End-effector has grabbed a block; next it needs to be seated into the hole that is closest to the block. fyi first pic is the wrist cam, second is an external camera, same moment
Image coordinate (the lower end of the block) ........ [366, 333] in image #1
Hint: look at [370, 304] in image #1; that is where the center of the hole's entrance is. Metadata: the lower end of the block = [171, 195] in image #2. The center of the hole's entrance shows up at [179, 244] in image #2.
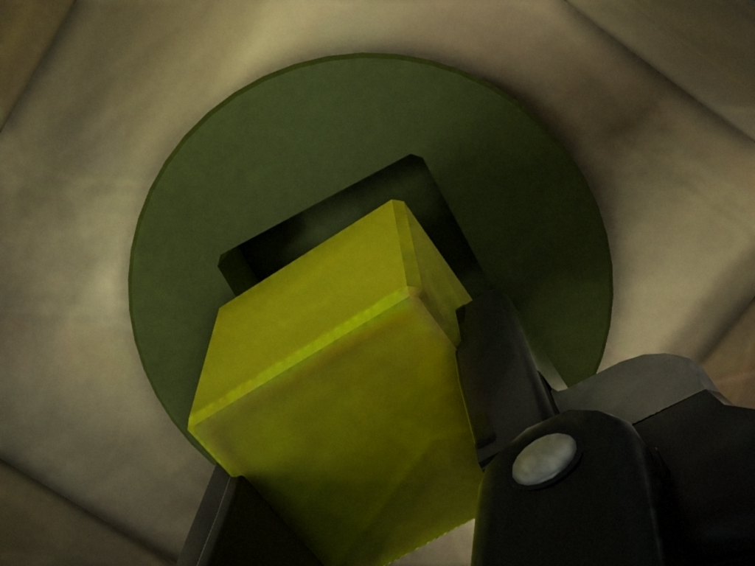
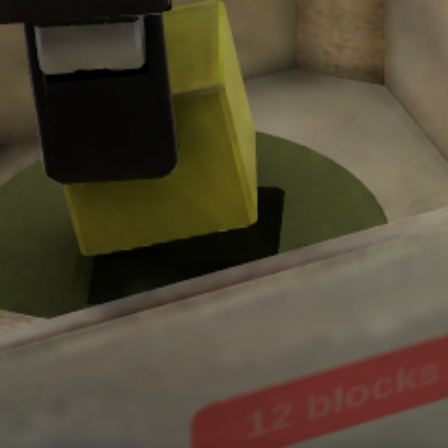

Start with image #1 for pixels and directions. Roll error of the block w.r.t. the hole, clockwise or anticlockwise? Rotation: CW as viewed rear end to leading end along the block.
Anticlockwise

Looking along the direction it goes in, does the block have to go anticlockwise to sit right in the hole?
No

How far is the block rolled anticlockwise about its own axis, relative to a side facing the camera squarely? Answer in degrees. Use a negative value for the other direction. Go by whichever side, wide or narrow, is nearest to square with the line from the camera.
+30.2

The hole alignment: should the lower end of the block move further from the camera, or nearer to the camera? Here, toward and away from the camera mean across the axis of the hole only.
Nearer

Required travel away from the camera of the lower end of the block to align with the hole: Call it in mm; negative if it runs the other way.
-1.6

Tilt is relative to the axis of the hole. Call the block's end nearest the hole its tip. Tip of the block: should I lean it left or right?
Right.

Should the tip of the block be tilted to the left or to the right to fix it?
The tip should be tilted to the right.

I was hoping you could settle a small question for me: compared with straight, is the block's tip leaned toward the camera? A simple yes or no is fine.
Yes

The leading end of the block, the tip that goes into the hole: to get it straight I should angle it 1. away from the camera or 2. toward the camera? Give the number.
1
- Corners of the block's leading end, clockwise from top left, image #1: [213, 309], [399, 191], [512, 356], [337, 456]
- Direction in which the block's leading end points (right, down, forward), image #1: [-0.04, -0.43, 0.90]
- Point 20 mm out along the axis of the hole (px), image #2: [175, 149]
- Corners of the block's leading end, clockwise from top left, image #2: [86, 164], [256, 132], [259, 227], [82, 260]
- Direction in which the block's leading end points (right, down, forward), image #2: [0.17, 0.85, 0.50]
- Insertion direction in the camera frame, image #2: [-0.03, 0.84, 0.54]
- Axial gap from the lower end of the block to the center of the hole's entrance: 9.6 mm
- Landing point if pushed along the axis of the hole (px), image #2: [172, 240]
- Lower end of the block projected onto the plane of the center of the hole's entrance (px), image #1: [367, 314]
